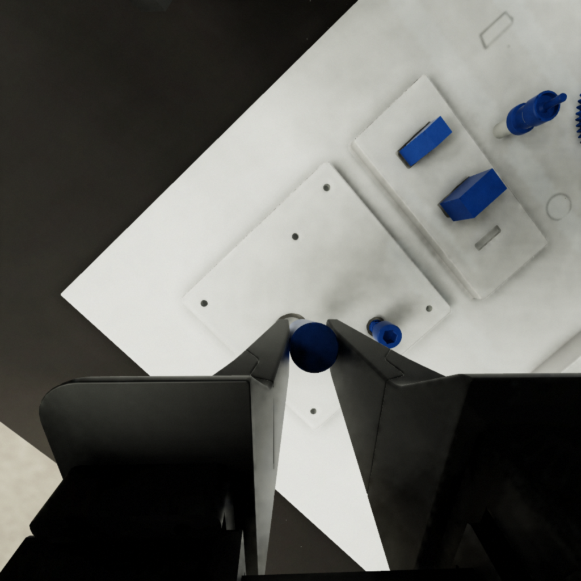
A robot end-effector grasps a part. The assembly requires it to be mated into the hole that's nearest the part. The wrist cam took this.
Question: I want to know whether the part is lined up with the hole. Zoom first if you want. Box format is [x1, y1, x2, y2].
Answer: [220, 280, 370, 430]
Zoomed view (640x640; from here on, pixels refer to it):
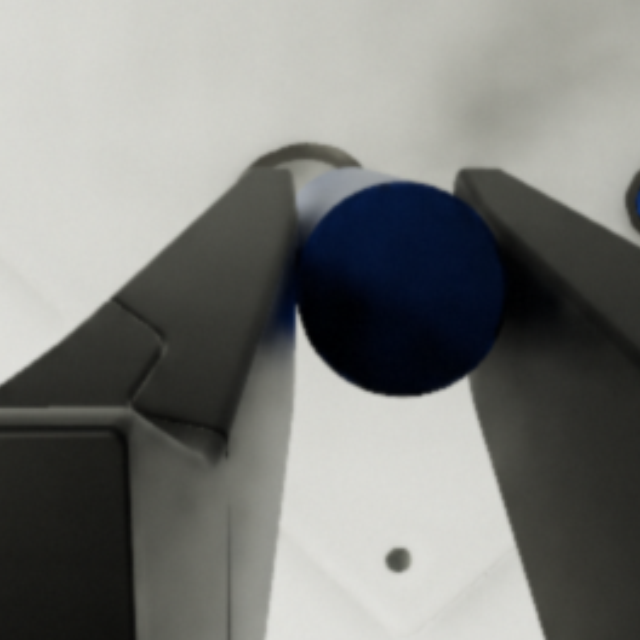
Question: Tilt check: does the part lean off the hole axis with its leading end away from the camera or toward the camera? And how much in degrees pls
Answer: away, 13°
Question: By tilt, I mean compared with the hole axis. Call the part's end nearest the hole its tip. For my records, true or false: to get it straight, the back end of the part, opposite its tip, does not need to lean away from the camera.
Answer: False
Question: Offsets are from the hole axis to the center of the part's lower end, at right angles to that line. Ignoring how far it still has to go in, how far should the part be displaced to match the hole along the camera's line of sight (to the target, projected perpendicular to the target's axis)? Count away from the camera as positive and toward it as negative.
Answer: +2.6 mm
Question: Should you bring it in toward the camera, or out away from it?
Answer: Out away from it
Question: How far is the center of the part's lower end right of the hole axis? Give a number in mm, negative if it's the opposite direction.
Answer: 5.2
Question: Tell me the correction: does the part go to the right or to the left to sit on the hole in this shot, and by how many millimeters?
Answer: To the left, 5.2 millimeters
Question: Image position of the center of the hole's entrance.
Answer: [304, 222]
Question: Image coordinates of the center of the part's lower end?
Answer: [351, 236]
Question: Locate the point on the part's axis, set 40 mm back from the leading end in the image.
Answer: [389, 275]
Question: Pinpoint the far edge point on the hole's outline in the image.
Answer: [319, 282]
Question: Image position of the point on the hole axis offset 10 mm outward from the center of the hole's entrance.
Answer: [308, 245]
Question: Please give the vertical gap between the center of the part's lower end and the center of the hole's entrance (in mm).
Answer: 18.5 mm
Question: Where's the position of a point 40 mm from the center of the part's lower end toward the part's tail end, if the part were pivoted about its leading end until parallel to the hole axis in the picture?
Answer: [397, 382]
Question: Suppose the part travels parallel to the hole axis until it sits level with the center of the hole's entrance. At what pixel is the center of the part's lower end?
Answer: [337, 194]
